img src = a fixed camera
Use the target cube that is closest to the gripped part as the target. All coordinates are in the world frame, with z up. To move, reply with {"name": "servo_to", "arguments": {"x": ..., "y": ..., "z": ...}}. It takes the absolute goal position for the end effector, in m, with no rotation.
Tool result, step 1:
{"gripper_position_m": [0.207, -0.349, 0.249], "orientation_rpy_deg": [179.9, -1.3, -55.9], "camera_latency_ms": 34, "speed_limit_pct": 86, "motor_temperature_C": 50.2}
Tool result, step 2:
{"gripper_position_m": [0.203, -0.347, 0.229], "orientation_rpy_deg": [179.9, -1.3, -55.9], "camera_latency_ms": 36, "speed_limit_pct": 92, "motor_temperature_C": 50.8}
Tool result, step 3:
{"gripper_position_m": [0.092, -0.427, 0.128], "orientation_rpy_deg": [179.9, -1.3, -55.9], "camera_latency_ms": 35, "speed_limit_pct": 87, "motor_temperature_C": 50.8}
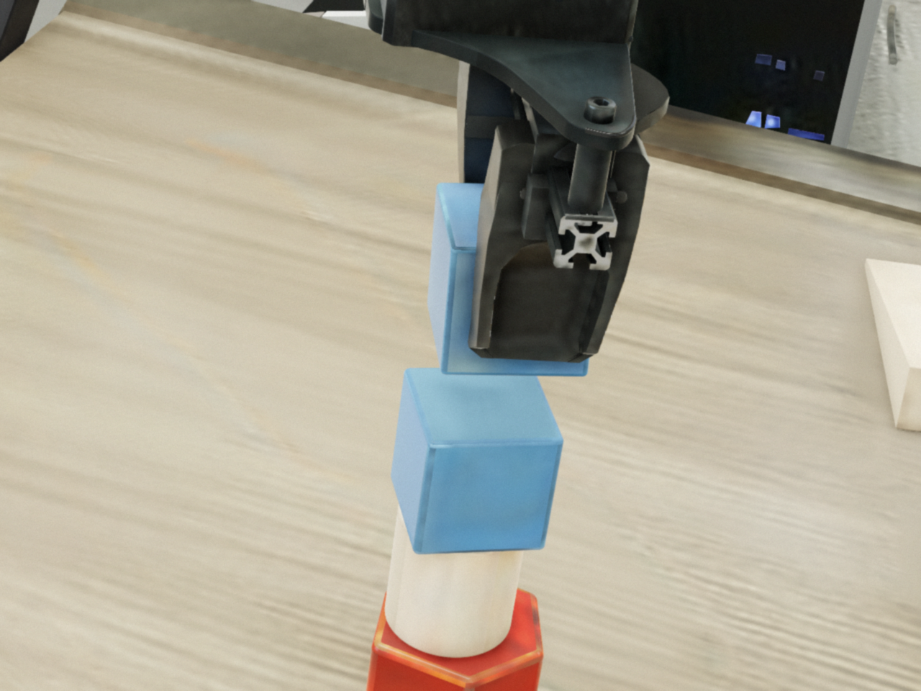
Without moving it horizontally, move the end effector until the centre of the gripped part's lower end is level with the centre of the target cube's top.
{"name": "servo_to", "arguments": {"x": 0.092, "y": -0.427, "z": 0.110}}

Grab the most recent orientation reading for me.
[179.9, -1.3, -55.9]
